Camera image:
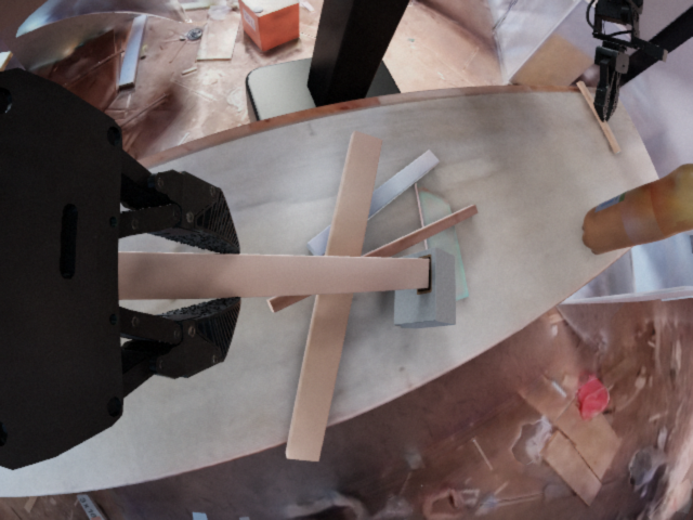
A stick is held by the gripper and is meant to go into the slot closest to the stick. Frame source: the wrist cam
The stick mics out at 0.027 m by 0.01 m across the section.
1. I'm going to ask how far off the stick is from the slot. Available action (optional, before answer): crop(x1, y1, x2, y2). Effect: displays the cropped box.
crop(320, 200, 470, 350)
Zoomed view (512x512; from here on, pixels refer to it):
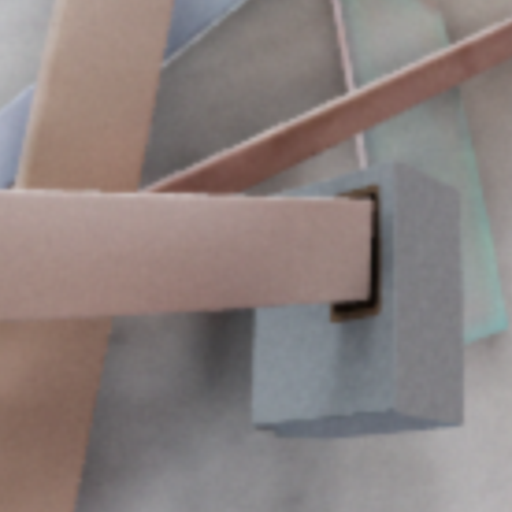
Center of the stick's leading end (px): (356, 249)
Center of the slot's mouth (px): (355, 253)
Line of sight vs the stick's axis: 41.0°
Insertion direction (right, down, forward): [0.78, 0.25, 0.58]
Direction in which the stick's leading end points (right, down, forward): [0.82, 0.01, 0.58]
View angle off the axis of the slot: 41.2°
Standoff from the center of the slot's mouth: 0.003 m
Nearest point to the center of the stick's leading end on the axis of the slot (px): (347, 250)
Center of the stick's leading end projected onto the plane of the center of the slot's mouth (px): (364, 252)
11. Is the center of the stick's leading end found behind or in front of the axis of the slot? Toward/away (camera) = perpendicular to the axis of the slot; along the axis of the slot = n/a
In front
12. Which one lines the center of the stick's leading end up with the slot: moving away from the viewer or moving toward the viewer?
Away
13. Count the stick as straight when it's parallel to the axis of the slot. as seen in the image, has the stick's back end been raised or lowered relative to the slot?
it's been lowered.
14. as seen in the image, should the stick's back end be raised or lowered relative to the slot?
it should be raised.
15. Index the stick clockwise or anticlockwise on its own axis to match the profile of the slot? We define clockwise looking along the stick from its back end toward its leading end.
Anticlockwise
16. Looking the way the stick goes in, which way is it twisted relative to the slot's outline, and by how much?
Clockwise, 14.4°
